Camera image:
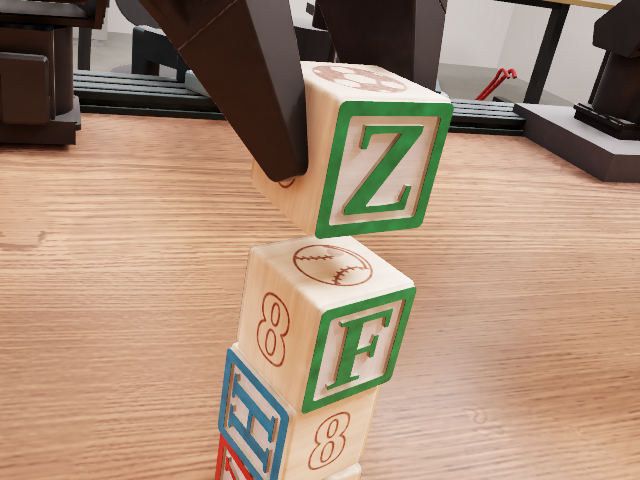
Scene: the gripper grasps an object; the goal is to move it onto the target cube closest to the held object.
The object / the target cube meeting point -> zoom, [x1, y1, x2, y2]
[150, 0, 490, 340]
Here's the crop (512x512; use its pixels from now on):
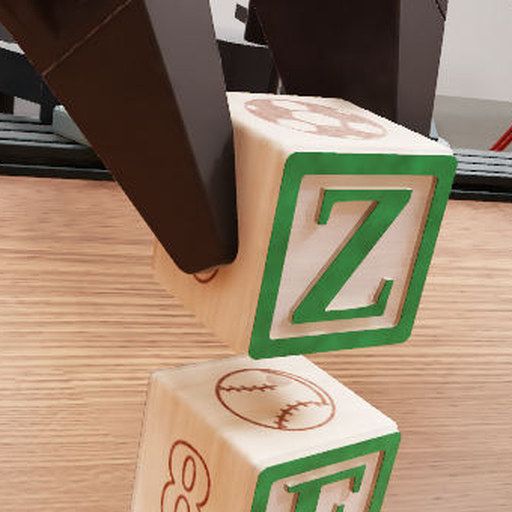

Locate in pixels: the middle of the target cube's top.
(276, 397)

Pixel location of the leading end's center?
(276, 310)

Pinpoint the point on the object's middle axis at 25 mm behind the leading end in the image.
(309, 150)

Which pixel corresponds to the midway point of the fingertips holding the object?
(309, 259)

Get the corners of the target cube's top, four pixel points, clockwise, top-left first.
(146, 369), (290, 342), (407, 425), (258, 467)

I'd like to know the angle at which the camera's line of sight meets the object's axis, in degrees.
67°

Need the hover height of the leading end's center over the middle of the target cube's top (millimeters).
14.0 mm

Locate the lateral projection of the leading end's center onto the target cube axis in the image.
(291, 317)

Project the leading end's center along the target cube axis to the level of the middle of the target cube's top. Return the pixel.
(261, 389)

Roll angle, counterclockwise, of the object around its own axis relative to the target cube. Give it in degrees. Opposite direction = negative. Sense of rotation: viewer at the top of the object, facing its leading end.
-5

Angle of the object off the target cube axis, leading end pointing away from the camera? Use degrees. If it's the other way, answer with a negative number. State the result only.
-1

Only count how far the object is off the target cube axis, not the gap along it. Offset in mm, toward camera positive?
-1.7 mm

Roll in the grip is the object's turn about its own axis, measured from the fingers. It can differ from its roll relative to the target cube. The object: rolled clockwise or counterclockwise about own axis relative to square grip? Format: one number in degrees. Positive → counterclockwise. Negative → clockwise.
-6
